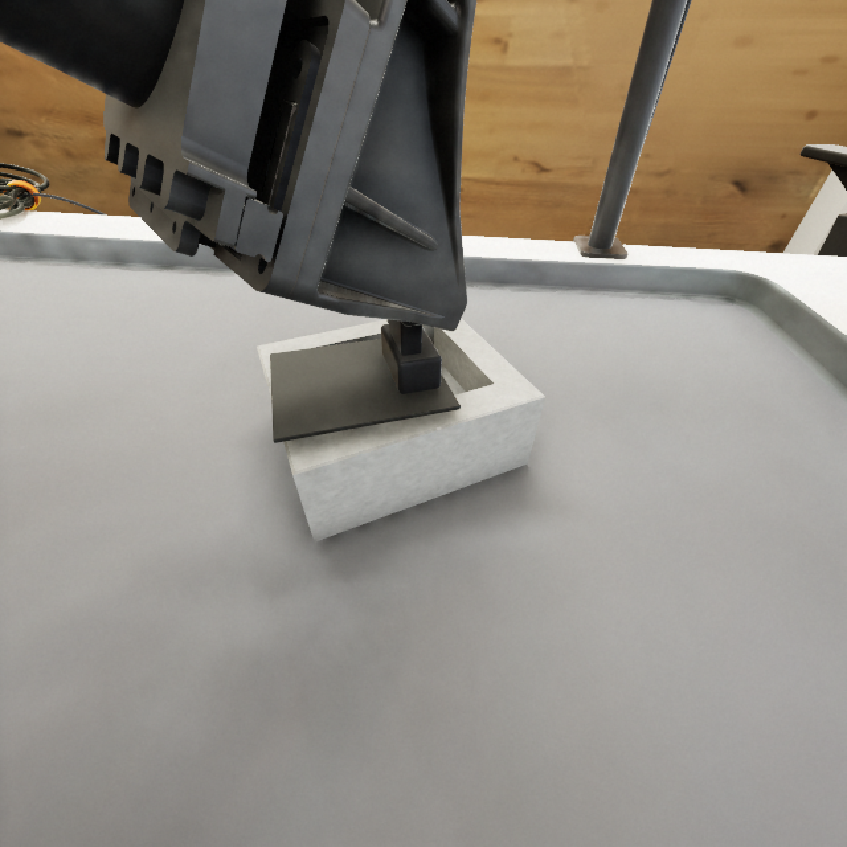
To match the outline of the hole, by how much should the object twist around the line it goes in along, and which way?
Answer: Anticlockwise, 8°.

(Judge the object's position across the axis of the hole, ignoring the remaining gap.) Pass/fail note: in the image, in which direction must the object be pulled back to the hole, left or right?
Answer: Right

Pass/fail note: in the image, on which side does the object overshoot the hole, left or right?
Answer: Left

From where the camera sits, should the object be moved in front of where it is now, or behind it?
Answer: behind
